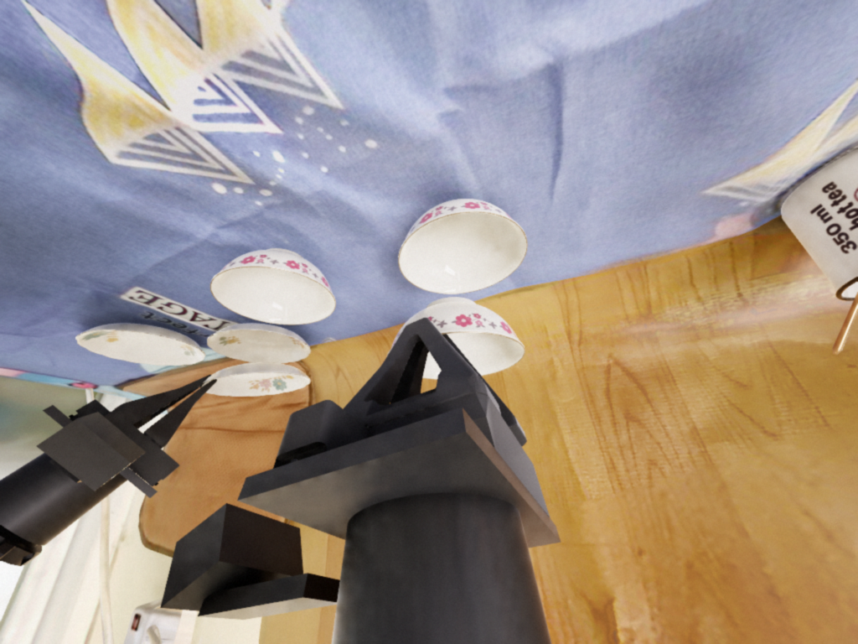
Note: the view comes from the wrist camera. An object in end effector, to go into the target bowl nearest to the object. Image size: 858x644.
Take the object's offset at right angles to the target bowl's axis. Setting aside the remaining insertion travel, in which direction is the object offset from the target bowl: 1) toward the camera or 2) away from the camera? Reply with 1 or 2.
2
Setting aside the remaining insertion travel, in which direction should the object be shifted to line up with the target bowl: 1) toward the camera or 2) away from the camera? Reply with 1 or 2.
1
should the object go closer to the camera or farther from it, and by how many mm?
closer to the camera, 17.0 mm
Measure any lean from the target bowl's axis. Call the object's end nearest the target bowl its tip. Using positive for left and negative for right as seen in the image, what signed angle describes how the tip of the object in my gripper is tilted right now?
-2°
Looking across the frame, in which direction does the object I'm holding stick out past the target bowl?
To the left.
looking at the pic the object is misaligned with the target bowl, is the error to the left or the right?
to the left
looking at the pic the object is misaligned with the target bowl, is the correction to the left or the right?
to the right
